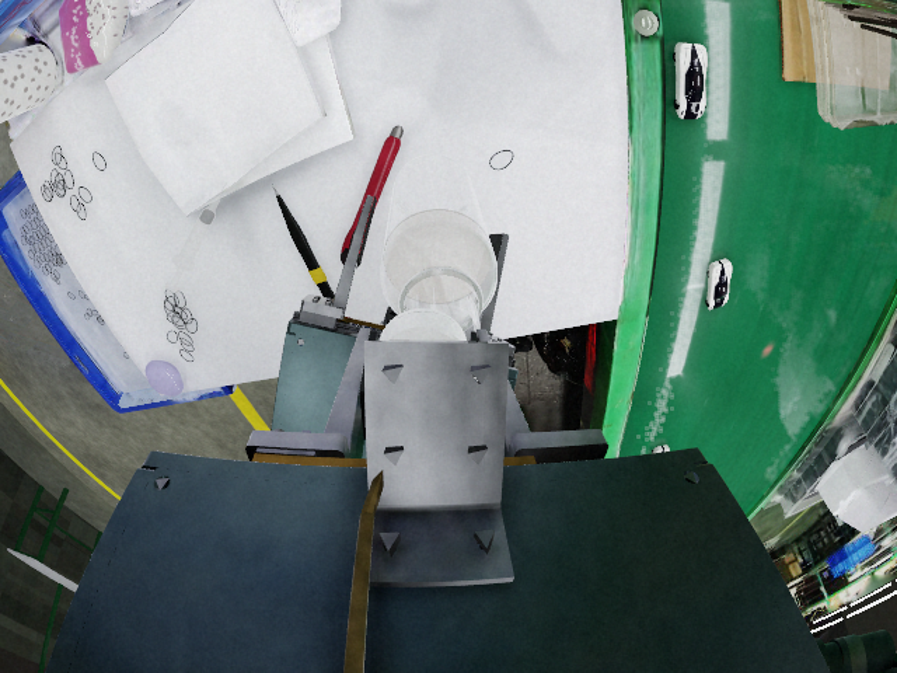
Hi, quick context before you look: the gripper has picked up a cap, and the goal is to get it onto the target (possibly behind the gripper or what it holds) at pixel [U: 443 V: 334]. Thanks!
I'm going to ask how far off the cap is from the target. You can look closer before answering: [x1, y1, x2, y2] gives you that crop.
[320, 210, 550, 440]
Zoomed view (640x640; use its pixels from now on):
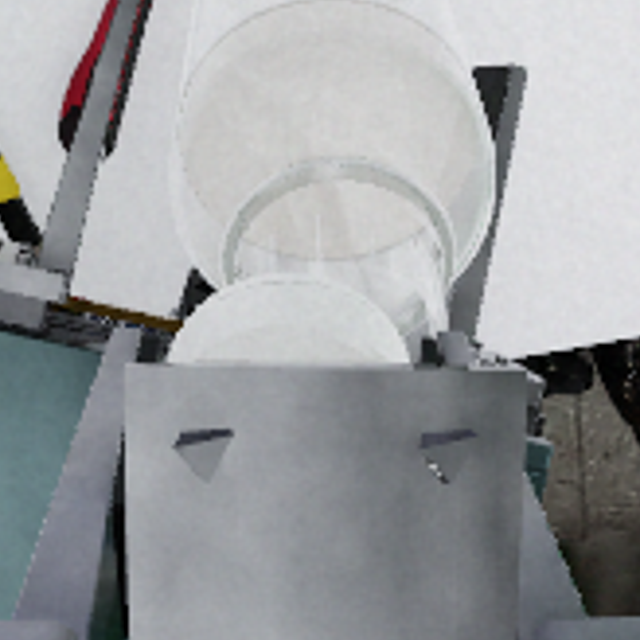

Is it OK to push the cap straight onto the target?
Not yet. Tilt the cap's back end 13 degrees away from the camera, pivoting on its leading end. Move the cap 9.3 mm right. Then slide it straight on.
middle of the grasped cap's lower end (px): (287, 384)
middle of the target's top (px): (345, 345)
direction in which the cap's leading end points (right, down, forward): [-0.07, -0.46, 0.89]
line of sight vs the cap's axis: 29 degrees
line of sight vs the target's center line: 40 degrees
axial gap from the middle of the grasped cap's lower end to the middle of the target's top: 6.6 mm
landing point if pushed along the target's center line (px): (287, 356)
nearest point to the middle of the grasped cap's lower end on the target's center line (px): (347, 372)
